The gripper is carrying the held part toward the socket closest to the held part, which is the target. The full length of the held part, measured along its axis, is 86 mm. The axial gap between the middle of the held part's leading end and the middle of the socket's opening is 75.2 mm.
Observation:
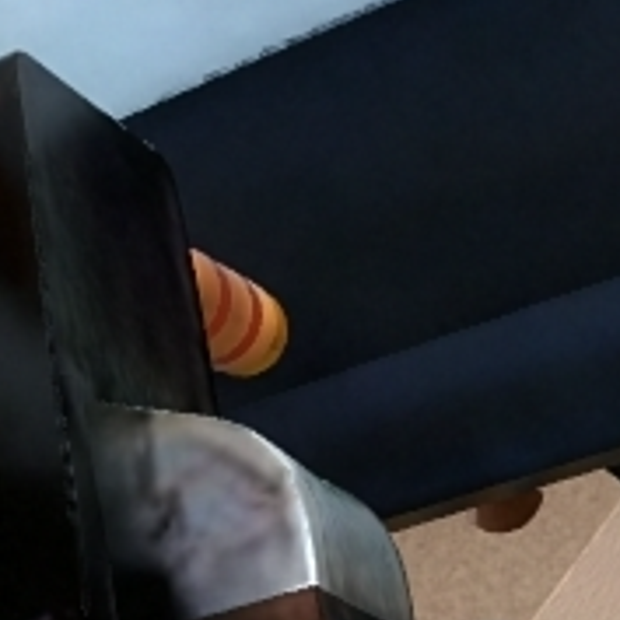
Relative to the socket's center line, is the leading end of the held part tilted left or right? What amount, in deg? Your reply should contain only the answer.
1° right

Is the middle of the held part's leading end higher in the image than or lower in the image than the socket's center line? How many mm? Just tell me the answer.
1.2 mm lower

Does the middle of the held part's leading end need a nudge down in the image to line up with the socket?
No

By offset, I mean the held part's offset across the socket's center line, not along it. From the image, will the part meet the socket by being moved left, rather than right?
Yes

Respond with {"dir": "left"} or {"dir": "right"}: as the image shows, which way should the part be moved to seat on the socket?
{"dir": "left"}

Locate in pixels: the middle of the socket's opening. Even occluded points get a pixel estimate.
[498, 488]

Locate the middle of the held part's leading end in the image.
[247, 333]

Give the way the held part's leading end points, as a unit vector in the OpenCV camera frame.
[0.47, 0.28, 0.83]

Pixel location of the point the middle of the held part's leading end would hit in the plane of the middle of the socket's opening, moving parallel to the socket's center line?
[511, 497]
